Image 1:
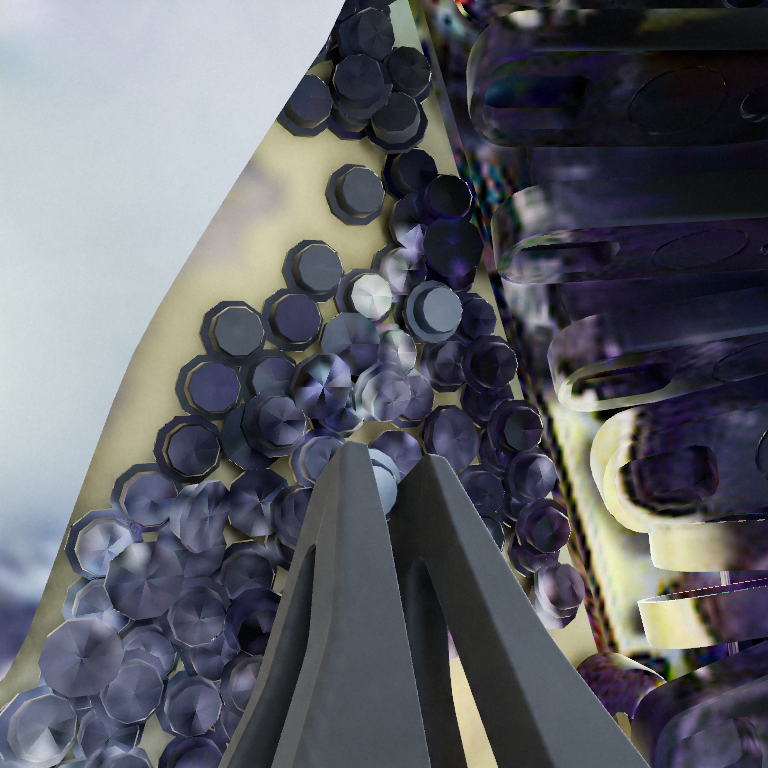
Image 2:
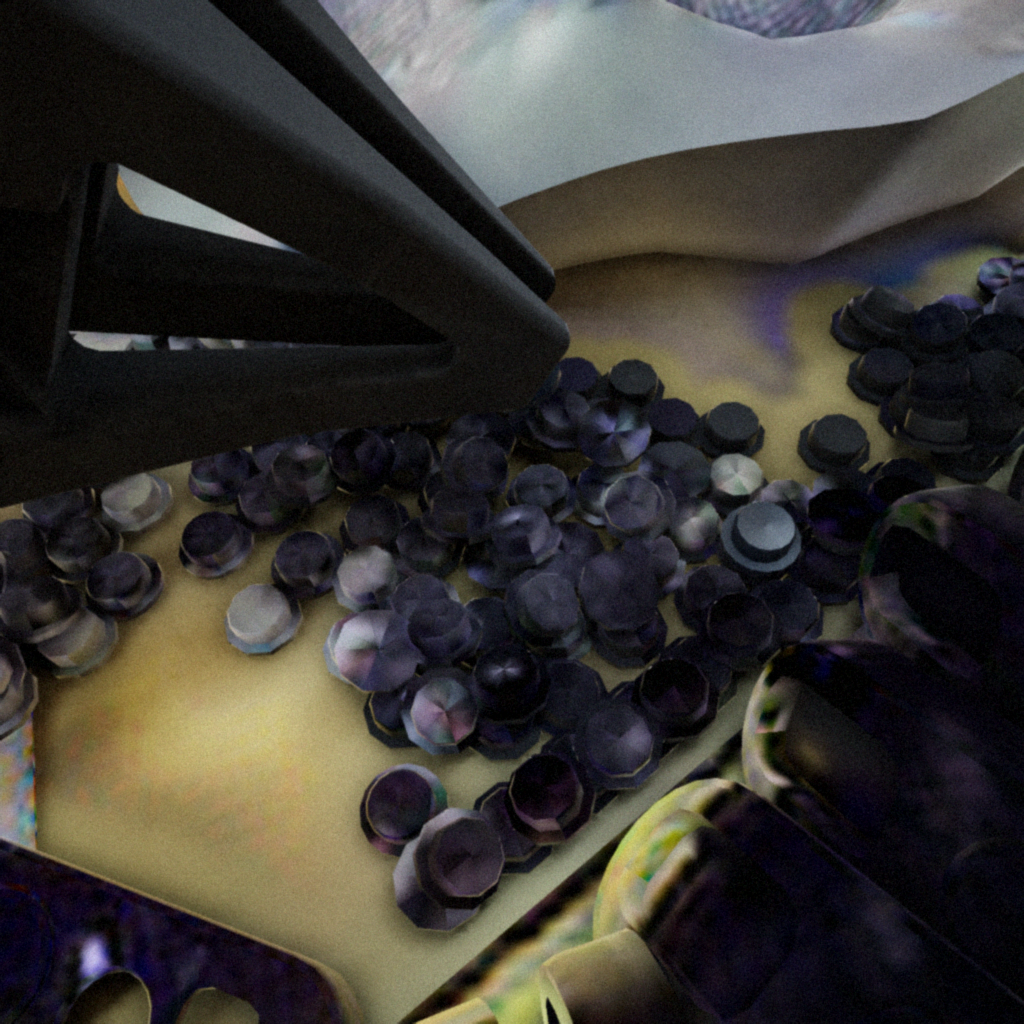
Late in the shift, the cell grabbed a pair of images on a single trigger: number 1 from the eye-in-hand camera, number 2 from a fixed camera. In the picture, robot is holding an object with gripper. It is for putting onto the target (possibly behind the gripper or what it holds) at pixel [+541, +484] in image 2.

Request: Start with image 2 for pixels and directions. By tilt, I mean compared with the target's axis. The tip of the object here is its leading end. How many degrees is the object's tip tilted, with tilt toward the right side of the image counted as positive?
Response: 10.8°
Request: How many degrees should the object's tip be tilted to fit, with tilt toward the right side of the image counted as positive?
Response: -10.8°
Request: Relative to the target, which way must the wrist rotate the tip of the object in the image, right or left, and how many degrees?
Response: Left, 10.8 degrees
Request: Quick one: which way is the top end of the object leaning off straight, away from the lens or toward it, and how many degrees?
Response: Away from the lens, 3.7°
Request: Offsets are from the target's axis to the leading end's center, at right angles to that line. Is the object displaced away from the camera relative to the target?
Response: Yes
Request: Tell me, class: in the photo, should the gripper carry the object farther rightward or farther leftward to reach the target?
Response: It should carry it farther rightward.
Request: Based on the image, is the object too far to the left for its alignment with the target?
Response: Yes
